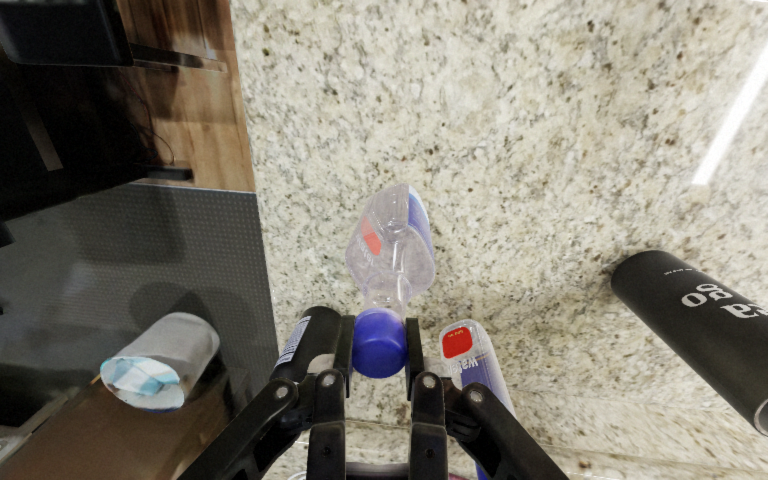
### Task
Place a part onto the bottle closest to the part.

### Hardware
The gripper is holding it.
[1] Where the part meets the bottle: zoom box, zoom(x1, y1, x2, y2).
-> zoom(340, 260, 440, 360)
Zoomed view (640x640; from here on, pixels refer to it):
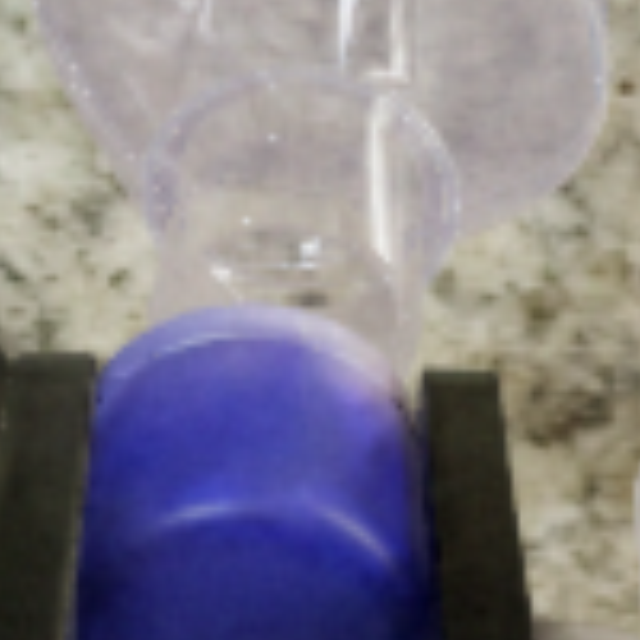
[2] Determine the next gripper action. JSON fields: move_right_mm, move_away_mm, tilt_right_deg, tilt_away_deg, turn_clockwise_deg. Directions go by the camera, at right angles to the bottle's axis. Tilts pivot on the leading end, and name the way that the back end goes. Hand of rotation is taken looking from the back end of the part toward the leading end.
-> {"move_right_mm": 1.8, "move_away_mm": -6.8, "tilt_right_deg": -5, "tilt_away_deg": 2, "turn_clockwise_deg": 0}
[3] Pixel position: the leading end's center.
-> [248, 438]
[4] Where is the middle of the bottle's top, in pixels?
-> [283, 326]
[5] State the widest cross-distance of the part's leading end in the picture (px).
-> 337 px
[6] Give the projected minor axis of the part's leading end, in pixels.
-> 263 px
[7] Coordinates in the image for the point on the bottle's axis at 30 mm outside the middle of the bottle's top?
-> [251, 579]
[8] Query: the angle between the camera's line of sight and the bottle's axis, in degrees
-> 40°
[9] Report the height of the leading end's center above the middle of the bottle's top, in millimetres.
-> 8 mm
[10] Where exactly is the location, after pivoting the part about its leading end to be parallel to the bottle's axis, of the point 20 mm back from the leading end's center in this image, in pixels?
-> [223, 614]
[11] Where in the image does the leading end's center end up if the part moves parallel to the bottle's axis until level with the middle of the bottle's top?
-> [257, 380]
